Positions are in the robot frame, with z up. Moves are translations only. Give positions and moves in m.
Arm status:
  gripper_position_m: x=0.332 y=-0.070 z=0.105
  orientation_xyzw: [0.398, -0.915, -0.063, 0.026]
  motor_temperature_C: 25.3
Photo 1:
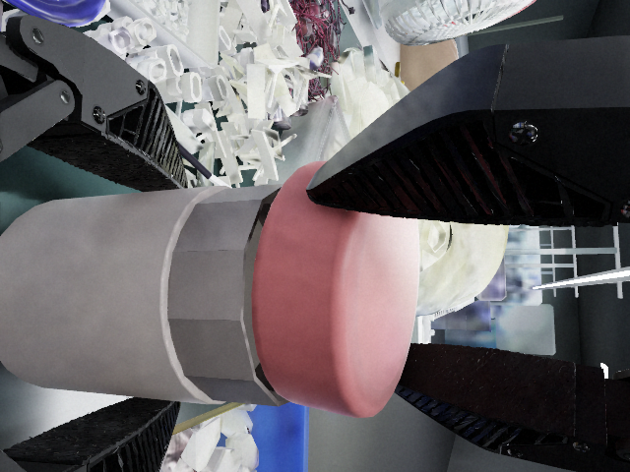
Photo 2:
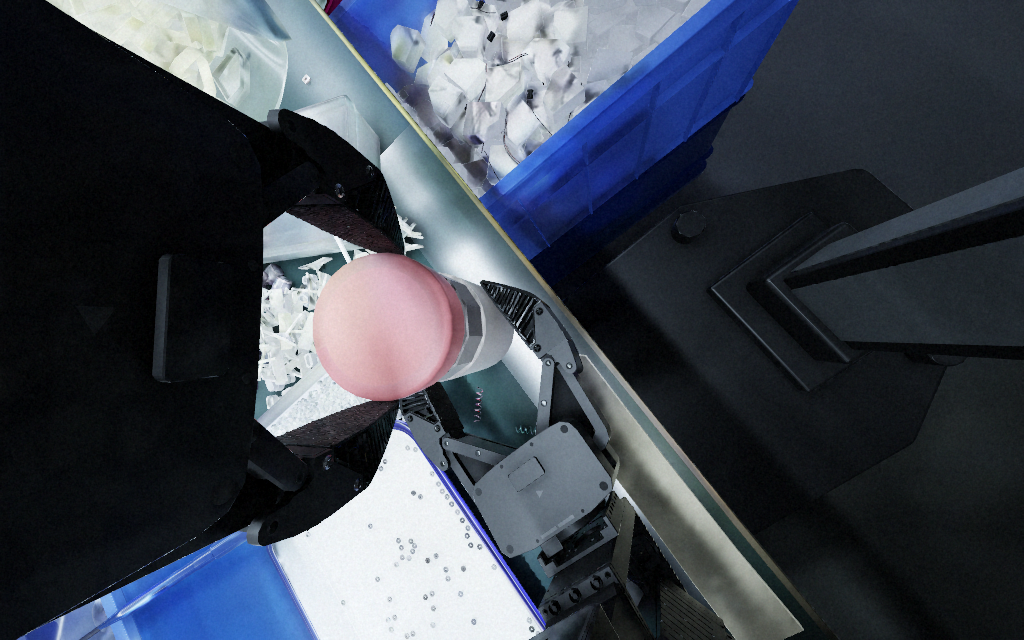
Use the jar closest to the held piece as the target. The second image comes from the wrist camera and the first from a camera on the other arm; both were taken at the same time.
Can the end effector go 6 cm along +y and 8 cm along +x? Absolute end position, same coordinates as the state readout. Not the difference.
x=0.412 y=-0.010 z=0.105
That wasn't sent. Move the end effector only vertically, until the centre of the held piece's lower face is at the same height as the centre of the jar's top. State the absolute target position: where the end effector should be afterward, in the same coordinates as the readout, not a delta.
x=0.332 y=-0.070 z=0.098
